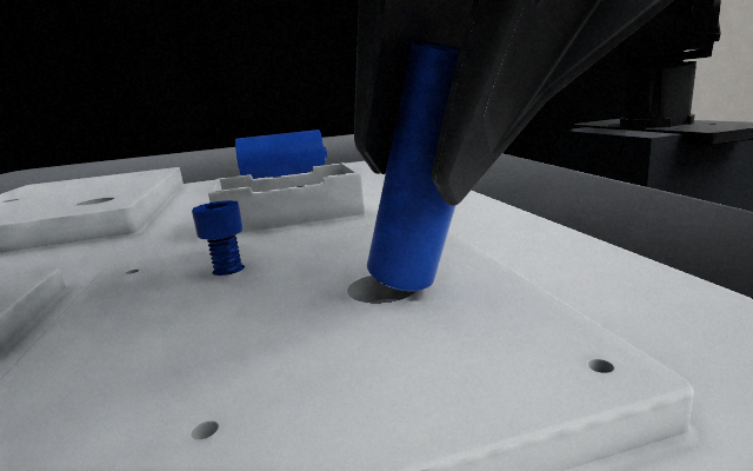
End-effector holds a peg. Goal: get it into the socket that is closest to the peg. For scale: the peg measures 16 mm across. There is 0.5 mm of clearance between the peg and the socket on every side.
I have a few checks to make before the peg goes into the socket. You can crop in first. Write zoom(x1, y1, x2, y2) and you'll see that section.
zoom(180, 30, 550, 400)
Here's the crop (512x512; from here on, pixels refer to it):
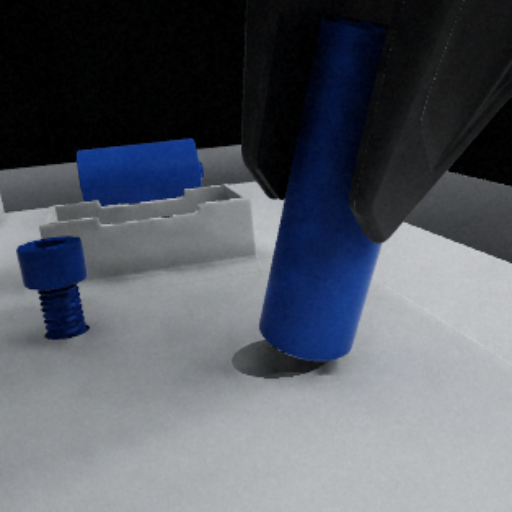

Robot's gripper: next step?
Swing the peg's rear end 16° to the left and 10° away from the viewer, pivoting on its bottom. Shift the peg 4 mm to the left and 3 mm away from the viewer. Then push it straight in.
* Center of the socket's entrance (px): (281, 355)
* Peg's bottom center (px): (305, 335)
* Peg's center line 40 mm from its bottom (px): (365, 94)
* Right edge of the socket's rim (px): (330, 351)
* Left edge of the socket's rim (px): (231, 359)
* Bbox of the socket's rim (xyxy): [232, 336, 330, 377]
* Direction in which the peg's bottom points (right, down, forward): [-0.18, 0.88, 0.44]
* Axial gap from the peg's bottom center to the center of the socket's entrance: 4 mm
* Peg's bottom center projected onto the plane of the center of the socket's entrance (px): (307, 359)
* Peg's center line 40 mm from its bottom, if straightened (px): (285, 86)
